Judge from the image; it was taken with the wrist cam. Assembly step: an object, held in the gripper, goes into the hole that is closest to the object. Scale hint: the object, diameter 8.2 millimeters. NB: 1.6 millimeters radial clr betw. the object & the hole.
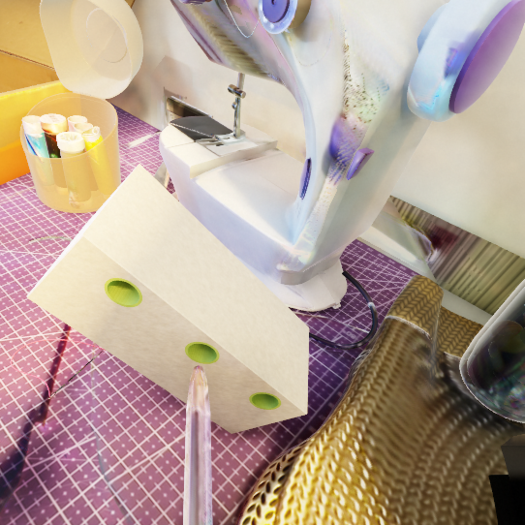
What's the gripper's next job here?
Tilt the object's tail end 13 deg to the left, pivoting on its leading end. Then guide it straight in.
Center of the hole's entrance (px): (202, 353)
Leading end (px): (198, 365)
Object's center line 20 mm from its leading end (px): (198, 417)
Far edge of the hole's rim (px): (199, 361)
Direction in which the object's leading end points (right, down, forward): [-0.03, -0.76, 0.65]
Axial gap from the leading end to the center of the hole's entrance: 6 mm
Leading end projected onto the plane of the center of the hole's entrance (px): (202, 353)
